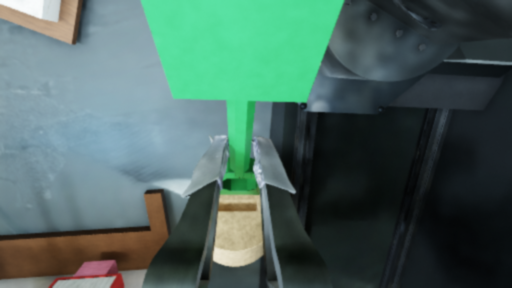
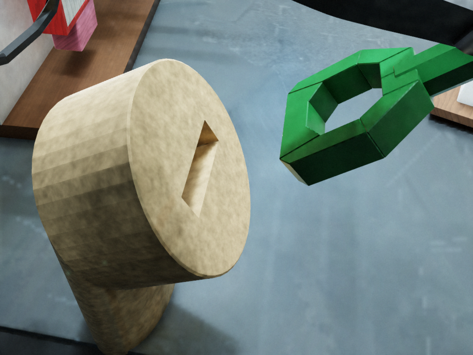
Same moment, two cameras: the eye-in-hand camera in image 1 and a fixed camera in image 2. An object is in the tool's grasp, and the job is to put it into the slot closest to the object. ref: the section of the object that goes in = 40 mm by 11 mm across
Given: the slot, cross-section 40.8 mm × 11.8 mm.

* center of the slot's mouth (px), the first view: [235, 205]
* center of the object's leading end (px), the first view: [239, 188]
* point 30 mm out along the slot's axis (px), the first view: [235, 188]
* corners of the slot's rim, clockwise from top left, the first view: [214, 199], [257, 199], [258, 211], [213, 211]
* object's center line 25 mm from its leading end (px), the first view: [239, 175]
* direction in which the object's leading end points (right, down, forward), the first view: [-0.07, 0.51, 0.86]
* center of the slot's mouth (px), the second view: [201, 166]
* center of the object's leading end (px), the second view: [292, 135]
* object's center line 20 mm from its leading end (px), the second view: [347, 110]
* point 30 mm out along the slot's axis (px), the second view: [275, 146]
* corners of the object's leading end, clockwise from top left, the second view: [287, 91], [304, 112], [298, 184], [278, 162]
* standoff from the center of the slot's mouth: 38.8 mm
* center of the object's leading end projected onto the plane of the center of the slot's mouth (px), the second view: [193, 162]
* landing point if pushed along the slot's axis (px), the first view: [238, 210]
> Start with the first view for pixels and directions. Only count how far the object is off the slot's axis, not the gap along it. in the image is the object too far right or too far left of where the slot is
too far right
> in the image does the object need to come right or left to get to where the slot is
left
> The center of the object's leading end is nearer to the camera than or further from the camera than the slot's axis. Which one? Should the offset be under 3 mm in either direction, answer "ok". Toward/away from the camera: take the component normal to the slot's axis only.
nearer
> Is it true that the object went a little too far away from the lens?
No
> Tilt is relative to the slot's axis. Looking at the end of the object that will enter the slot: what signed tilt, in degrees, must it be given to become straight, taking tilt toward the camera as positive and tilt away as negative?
11°
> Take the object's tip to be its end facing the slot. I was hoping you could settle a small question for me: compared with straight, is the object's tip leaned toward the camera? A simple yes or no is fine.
No
